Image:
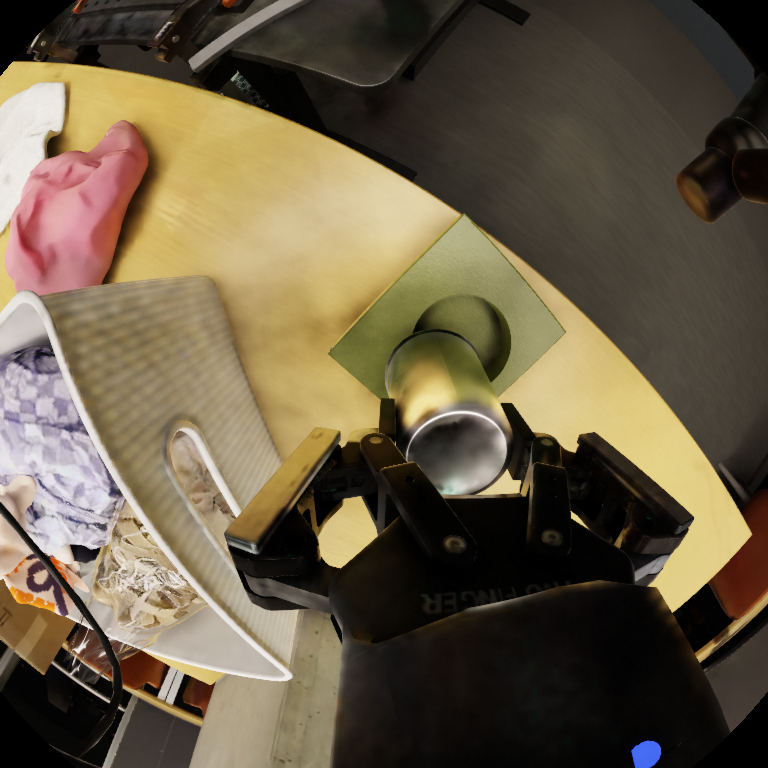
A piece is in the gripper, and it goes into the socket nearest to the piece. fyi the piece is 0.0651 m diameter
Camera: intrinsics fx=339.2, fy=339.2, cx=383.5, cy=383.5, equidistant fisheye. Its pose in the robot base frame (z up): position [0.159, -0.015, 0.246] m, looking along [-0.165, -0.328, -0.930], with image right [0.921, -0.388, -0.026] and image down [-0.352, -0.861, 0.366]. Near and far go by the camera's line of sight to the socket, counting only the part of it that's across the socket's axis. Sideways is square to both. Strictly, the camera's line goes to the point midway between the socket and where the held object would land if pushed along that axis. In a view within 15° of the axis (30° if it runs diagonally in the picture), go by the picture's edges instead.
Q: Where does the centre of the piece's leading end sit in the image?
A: x=434, y=377
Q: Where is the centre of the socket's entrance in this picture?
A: x=462, y=345
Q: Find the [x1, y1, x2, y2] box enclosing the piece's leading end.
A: [385, 328, 482, 420]
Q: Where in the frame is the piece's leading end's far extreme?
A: x=454, y=415
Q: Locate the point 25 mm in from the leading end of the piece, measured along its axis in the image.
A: x=439, y=392
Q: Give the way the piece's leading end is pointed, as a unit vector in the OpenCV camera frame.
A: [0.03, -0.38, 0.92]
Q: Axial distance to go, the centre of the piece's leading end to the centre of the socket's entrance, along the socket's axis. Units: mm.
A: 13 mm
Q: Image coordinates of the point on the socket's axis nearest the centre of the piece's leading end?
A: x=466, y=350
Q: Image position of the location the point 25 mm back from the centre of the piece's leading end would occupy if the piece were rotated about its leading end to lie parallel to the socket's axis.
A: x=439, y=391
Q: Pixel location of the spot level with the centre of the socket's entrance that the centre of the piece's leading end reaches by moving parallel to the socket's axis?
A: x=432, y=370
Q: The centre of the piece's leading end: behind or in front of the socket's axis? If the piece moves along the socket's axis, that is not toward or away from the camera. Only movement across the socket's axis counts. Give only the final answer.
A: Behind
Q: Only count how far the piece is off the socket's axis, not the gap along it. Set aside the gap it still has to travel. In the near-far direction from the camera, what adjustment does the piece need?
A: Move it nearer the camera.
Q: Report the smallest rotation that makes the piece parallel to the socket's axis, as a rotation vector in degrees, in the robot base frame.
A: [-1, 0, 0]
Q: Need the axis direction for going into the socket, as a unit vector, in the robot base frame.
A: [0.00, 0.00, -1.00]
